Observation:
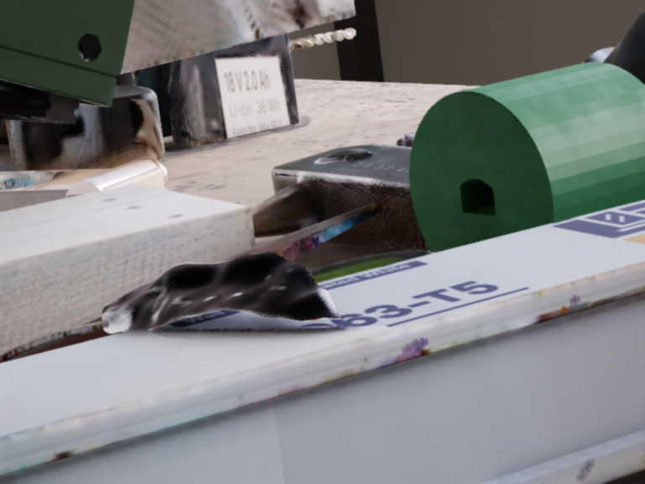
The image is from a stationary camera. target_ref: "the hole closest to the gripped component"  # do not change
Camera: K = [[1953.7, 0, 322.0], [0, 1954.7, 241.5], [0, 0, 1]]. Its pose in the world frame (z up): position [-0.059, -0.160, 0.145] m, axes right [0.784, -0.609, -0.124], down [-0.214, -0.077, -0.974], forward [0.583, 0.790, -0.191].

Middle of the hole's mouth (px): (477, 196)
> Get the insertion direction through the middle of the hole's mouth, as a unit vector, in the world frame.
[1.00, 0.00, 0.00]
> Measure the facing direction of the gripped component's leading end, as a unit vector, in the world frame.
[0.99, 0.00, 0.13]
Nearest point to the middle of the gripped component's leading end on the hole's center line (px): (398, 217)
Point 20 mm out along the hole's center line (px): (423, 211)
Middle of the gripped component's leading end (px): (379, 205)
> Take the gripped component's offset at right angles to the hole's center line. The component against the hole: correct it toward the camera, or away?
toward the camera
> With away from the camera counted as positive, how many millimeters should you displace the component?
-6.9 mm
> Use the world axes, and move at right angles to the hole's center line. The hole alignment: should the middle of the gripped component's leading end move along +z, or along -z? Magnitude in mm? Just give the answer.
2.9 mm -z
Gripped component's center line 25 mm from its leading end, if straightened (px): (307, 224)
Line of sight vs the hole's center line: 50°
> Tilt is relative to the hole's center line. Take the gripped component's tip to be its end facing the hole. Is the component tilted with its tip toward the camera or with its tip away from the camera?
It's tilted 2° with its tip toward the camera.
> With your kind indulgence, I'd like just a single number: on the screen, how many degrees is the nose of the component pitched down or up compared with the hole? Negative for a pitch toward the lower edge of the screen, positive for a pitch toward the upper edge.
+7°
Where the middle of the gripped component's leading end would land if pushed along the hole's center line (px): (457, 184)
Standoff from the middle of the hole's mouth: 28.9 mm
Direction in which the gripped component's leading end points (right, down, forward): [0.76, -0.34, 0.55]
